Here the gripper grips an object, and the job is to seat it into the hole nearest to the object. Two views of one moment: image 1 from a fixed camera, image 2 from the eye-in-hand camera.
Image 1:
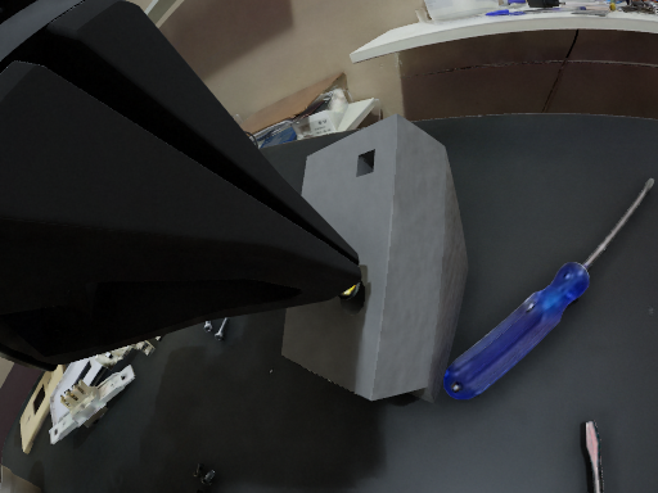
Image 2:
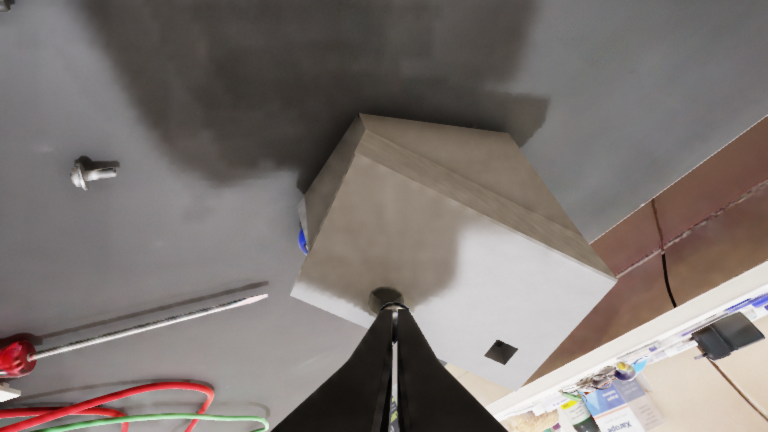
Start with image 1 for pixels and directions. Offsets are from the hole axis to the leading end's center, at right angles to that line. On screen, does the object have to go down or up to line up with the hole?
Down
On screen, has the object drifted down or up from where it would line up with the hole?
Up
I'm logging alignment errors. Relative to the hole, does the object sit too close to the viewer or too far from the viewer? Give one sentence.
It sits too close to the viewer.
